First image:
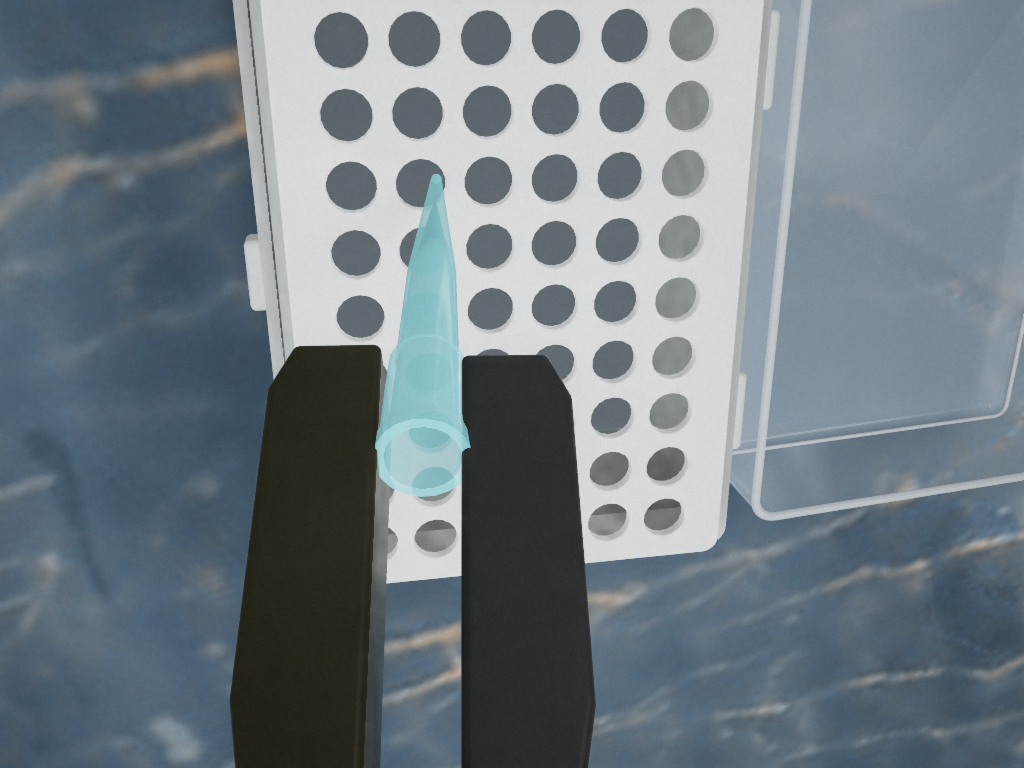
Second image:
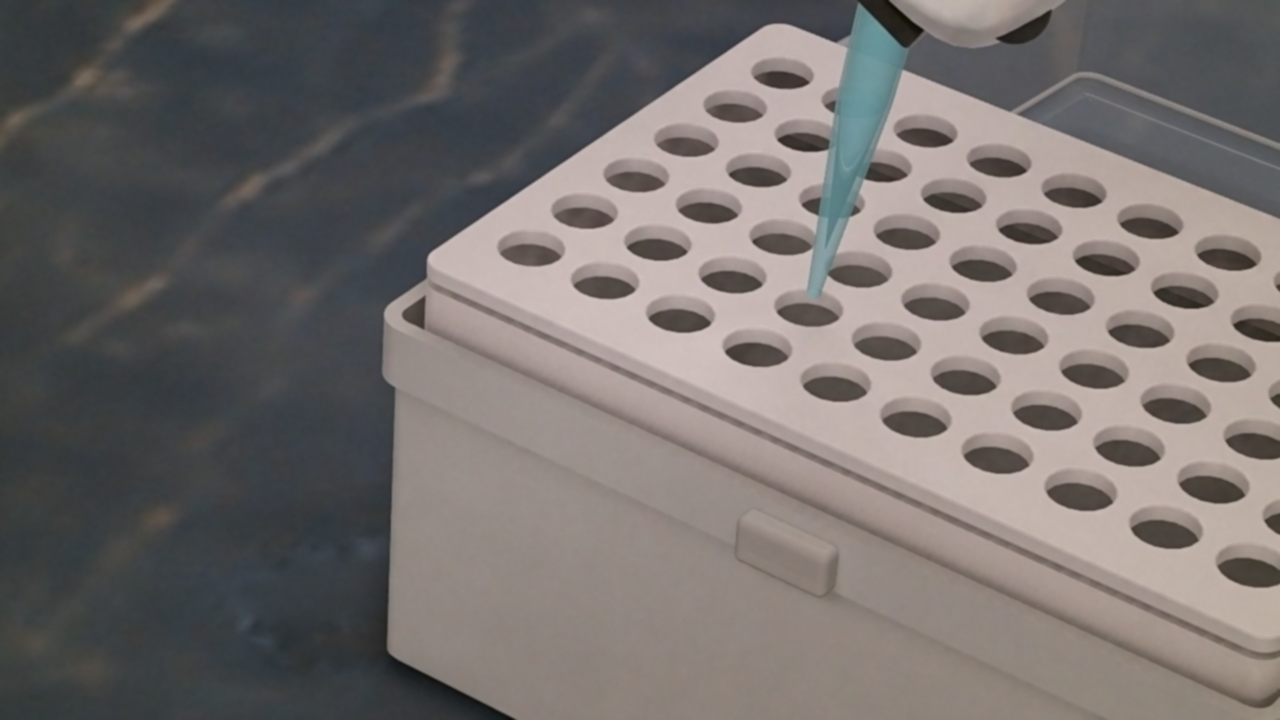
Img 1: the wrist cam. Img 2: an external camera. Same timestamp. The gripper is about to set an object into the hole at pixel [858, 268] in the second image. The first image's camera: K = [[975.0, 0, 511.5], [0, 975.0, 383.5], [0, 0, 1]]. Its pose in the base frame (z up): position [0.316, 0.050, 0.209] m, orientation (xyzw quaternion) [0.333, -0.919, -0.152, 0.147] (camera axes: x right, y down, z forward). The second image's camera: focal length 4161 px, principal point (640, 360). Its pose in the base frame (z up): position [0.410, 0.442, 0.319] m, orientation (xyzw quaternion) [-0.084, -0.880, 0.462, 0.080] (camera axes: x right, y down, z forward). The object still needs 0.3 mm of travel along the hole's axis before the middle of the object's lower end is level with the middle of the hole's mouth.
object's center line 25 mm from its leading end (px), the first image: (432, 250)
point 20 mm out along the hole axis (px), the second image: (874, 120)
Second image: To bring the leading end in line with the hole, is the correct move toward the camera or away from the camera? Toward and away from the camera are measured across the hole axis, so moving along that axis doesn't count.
away
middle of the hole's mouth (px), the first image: (489, 182)
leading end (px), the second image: (813, 293)
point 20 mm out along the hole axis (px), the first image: (511, 209)
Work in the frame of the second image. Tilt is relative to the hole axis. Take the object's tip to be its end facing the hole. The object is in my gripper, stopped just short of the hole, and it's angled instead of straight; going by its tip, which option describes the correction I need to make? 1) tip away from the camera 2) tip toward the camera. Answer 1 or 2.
2
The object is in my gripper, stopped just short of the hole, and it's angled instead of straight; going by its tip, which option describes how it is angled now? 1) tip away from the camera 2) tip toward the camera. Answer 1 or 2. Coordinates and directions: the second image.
1
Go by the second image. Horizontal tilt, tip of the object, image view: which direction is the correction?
Right
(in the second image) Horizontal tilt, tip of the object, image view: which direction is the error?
Left
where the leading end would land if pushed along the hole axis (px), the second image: (813, 295)
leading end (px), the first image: (436, 178)
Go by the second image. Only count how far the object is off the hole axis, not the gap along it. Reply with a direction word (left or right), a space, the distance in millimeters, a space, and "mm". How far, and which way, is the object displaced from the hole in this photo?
left 4.9 mm
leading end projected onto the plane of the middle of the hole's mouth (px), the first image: (436, 178)
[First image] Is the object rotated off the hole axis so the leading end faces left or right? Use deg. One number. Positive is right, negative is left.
6.9
